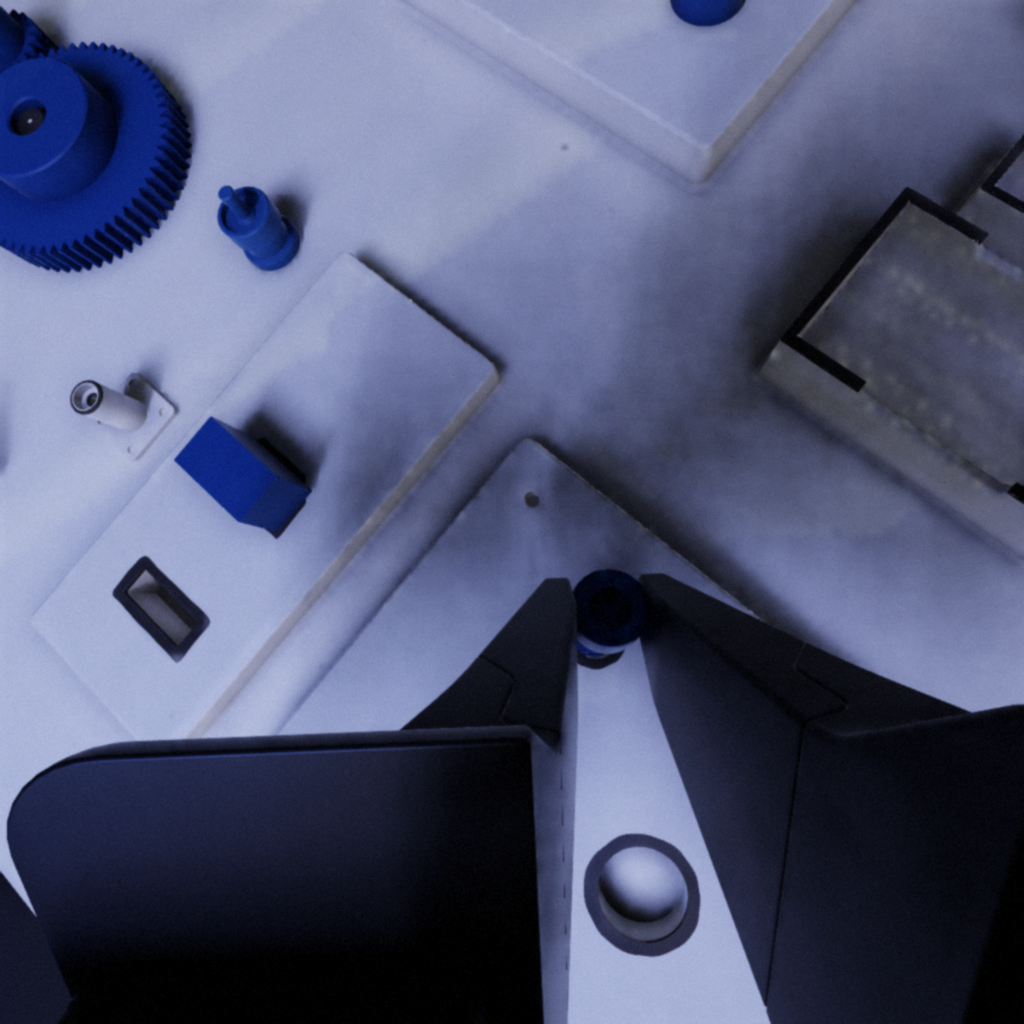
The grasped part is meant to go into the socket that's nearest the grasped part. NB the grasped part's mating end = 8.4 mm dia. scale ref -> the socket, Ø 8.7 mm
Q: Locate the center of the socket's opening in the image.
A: (595, 637)
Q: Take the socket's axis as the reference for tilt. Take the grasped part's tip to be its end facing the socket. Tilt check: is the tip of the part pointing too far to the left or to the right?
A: left
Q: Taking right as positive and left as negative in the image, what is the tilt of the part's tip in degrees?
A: -6°
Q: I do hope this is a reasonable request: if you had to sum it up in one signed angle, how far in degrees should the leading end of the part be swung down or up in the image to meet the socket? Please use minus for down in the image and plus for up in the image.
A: +11°
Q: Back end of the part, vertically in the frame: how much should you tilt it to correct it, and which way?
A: 11°, down
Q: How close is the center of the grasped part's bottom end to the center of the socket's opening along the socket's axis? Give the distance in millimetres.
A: Hard to tell when looking along the axis: about 0 to 10 mm. A look from the side would help.
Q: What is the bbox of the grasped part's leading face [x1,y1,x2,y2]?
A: [573, 616, 614, 657]
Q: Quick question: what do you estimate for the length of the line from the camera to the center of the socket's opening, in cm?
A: 13.3 cm
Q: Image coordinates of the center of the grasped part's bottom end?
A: (593, 637)
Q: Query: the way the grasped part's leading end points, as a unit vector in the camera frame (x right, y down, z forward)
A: [0.04, 0.34, 0.94]
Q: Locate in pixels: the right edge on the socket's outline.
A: (617, 637)
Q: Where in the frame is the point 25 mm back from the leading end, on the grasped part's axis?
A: (606, 613)
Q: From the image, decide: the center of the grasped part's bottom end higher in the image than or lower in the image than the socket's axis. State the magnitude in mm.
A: Higher, 0.2 mm
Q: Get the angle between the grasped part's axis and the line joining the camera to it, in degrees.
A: 10°
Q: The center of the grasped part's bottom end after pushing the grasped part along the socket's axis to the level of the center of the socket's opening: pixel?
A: (593, 636)
